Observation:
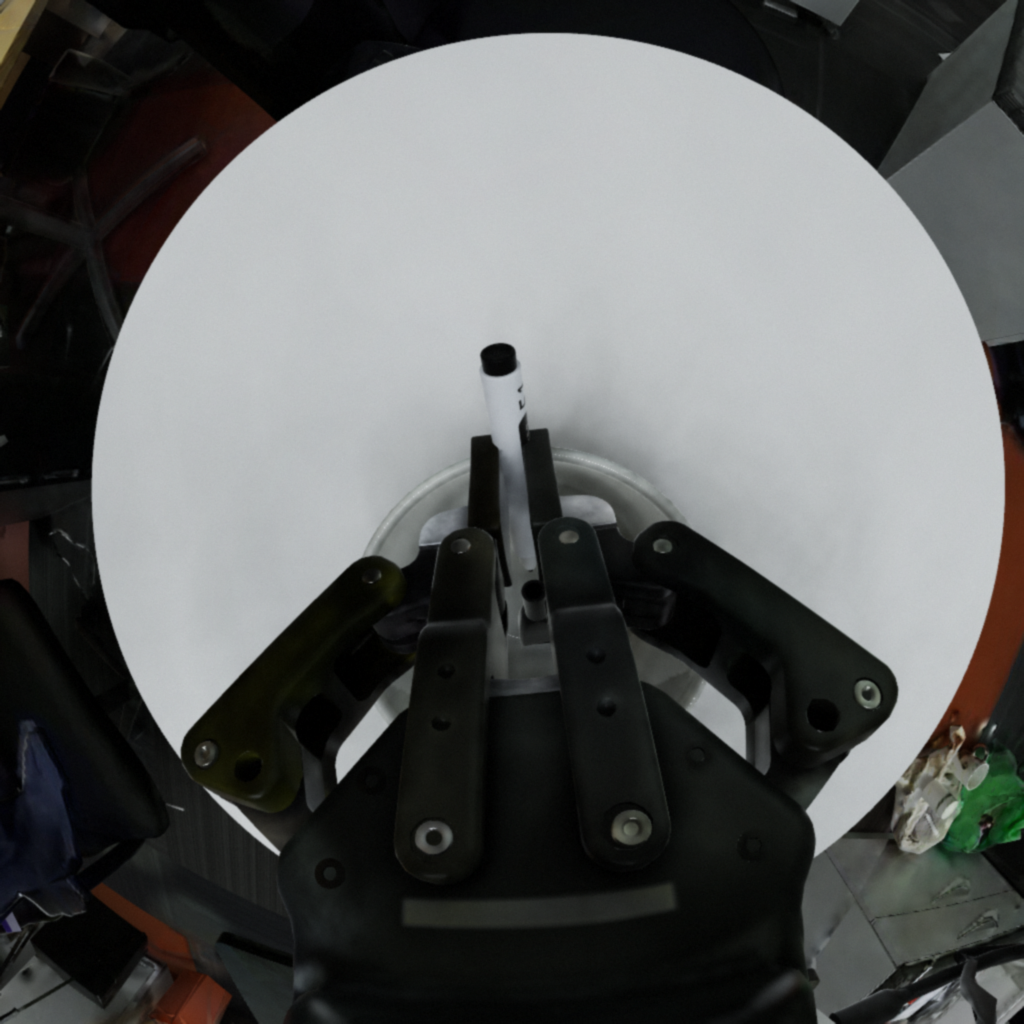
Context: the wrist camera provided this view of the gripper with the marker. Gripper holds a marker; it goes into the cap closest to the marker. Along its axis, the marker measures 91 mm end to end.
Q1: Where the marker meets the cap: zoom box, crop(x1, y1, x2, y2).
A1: crop(470, 520, 590, 640)
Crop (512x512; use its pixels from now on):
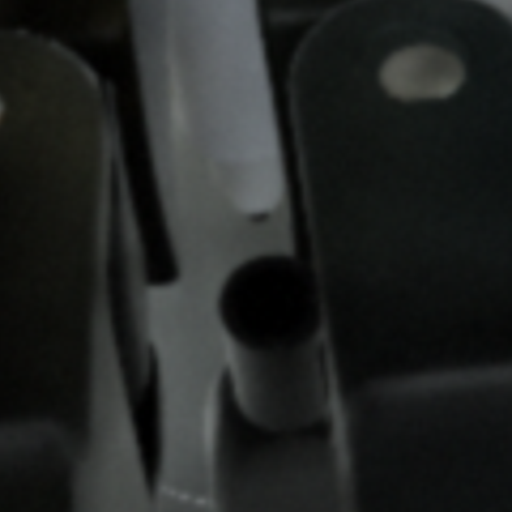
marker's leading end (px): (260,220)
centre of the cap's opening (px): (273,301)
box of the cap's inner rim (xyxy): [232, 266, 313, 337]
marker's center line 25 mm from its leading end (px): (233,40)
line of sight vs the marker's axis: 33 degrees
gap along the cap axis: 18 mm
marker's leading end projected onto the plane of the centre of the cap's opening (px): (275,317)
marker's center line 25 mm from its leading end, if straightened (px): (234,55)
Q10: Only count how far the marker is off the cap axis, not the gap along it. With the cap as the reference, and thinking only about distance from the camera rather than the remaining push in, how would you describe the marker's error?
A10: Closer to the camera than the target
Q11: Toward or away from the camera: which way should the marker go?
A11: Away from the camera
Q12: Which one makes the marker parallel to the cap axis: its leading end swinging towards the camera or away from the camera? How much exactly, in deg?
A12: away, 3 degrees
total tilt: 3 degrees
